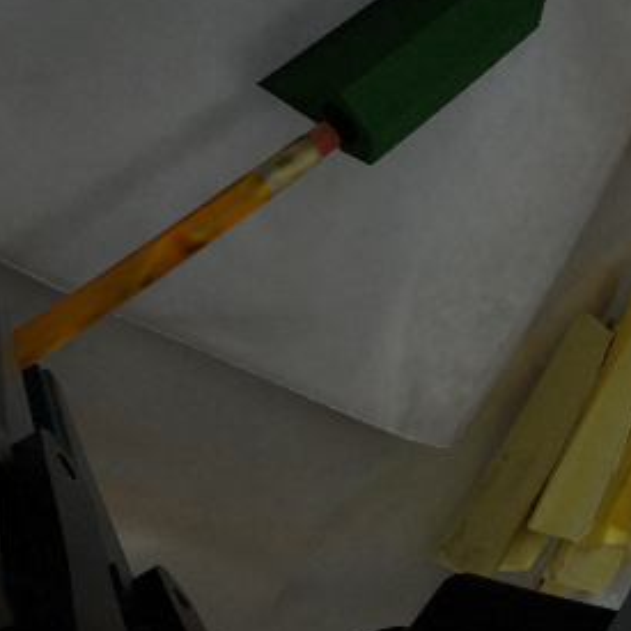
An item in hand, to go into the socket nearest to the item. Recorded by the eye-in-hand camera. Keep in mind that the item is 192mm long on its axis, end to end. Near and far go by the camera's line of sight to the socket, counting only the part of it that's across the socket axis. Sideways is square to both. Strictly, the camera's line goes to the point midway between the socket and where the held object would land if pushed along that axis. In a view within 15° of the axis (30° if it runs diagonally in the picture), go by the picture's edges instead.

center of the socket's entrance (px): [340, 123]
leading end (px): [332, 132]
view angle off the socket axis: 69°
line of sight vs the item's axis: 69°
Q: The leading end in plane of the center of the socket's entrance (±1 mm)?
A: yes
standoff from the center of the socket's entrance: 0.2 mm
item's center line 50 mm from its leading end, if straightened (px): [135, 274]
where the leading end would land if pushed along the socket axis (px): [333, 131]
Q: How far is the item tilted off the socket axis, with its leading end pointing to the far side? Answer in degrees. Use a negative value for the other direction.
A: 1
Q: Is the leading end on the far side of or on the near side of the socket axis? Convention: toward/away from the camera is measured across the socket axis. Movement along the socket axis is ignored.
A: far side
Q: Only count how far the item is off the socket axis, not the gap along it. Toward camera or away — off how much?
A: 6.1 mm away from the camera.
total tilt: 1°
